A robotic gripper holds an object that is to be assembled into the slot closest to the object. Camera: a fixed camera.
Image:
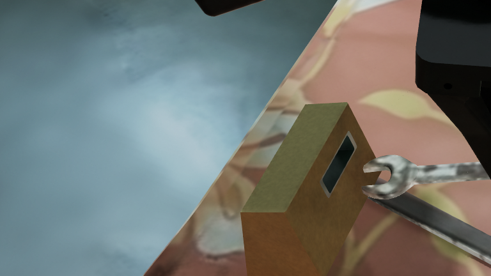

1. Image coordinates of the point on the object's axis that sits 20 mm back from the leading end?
[415, 175]

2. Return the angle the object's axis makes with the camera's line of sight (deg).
75

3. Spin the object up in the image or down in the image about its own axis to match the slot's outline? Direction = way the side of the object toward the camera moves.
up

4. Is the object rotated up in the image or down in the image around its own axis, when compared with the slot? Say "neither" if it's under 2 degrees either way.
down

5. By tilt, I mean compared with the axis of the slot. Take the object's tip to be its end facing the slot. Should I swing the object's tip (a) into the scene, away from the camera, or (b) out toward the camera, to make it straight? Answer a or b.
a

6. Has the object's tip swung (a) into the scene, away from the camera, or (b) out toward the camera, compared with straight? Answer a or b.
b

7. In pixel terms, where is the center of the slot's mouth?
[338, 164]

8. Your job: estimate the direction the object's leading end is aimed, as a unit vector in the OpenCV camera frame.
[-0.94, 0.07, 0.33]

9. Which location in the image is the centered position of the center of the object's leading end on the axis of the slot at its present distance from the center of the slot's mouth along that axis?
[348, 163]

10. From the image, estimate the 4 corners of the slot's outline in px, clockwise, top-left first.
[347, 134], [354, 148], [329, 194], [321, 179]

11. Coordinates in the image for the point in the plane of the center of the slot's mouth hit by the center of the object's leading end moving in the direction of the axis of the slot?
[352, 178]

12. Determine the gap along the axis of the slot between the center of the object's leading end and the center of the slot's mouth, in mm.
4.2

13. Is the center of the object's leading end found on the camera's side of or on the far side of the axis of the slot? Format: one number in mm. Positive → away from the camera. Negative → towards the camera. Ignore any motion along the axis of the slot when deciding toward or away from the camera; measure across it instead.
9.3

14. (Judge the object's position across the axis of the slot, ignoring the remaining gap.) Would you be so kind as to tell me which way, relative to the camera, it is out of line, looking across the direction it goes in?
Away from the camera

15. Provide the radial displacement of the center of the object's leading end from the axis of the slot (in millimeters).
10.8
